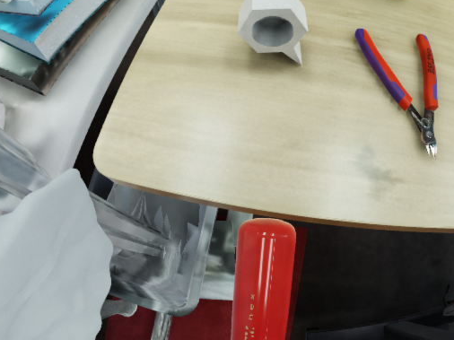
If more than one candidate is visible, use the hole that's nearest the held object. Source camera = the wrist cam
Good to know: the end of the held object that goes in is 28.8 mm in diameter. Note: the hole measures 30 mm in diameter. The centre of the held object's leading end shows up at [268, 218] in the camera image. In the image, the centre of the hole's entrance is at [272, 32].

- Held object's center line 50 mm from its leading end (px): [260, 311]
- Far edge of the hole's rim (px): [272, 46]
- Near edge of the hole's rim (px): [272, 16]
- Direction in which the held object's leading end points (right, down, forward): [0.07, -0.97, 0.22]
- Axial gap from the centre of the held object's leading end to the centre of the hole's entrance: 124.2 mm
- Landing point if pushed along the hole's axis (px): [268, 31]
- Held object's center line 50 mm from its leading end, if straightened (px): [265, 319]

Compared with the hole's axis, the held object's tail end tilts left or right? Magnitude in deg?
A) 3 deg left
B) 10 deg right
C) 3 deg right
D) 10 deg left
A

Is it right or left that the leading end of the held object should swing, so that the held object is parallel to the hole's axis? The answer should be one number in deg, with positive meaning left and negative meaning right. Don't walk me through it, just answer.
3

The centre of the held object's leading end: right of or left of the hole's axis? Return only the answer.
Left

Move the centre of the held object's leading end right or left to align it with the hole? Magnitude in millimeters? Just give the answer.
Right, 3.1 mm

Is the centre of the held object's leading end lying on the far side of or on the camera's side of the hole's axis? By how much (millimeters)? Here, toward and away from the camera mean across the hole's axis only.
Camera's side, 0.3 mm

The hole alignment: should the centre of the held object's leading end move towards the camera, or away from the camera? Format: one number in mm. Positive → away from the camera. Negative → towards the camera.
0.3

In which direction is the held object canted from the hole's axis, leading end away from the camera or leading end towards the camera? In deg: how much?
Towards, 15 deg

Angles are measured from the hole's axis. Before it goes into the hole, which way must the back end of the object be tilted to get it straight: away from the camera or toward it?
The back end must be tilted 15° toward the camera.
